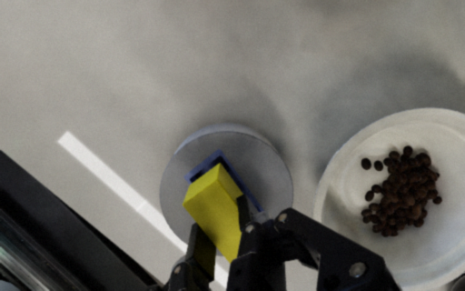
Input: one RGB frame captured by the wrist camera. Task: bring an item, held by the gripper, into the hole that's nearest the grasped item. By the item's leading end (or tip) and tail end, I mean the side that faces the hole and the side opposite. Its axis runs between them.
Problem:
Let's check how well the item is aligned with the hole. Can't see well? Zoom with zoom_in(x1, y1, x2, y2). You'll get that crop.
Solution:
zoom_in(140, 110, 290, 260)
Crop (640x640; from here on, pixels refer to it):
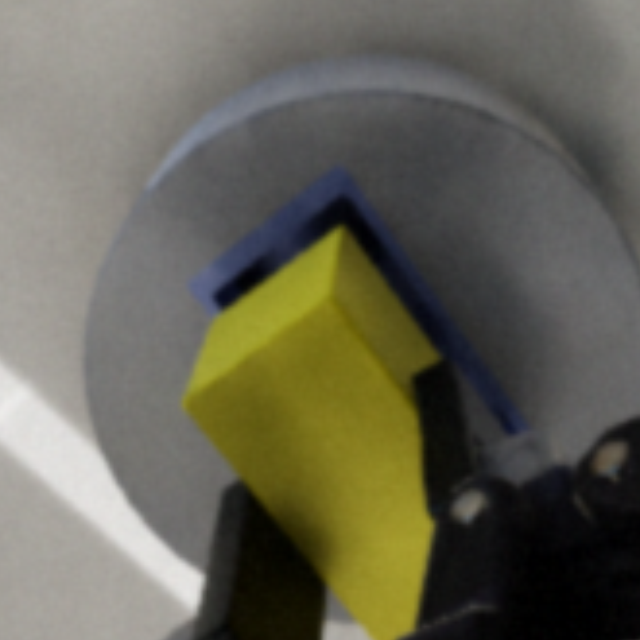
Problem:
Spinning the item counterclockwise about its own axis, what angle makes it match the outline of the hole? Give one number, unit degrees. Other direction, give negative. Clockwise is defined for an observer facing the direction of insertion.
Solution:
1
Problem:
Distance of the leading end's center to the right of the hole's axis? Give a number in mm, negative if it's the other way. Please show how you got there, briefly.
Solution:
Leading end at [372, 398], hole at [372, 373]
Gap along the axis ≈ 10.4 mm
Pushed straight in, it lands at [371, 373]
Its miss has a component of 1.1 px left
Scale that way ≈ 5.38 px/mm
Offset = 1.1 / 5.38 = 0.2 mm
=> -0.2
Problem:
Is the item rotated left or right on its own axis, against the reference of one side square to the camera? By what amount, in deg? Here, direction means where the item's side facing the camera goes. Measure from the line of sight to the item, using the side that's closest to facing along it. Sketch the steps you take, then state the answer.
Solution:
Across its leading end, its midline runs from [304, 438] to [441, 356]
Square to the camera, that would run from [289, 396] to [455, 399]
So it's rolled about 35° left
=> left, 35°
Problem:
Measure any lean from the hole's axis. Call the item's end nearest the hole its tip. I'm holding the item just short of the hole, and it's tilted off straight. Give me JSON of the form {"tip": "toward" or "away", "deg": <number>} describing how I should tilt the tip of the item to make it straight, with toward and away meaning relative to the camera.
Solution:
{"tip": "away", "deg": 5}
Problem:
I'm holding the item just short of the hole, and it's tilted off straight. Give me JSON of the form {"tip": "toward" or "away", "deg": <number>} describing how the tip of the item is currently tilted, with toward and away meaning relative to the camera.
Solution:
{"tip": "toward", "deg": 5}
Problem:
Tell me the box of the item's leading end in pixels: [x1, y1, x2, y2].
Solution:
[204, 223, 532, 556]
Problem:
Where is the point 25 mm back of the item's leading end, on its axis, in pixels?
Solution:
[370, 479]
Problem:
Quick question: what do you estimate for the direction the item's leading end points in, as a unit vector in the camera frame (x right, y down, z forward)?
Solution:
[-0.01, -0.31, 0.95]
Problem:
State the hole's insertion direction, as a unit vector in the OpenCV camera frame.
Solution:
[-0.03, -0.23, 0.97]
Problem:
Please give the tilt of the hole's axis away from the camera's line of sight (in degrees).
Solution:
24°
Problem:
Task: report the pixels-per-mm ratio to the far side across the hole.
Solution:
5.0
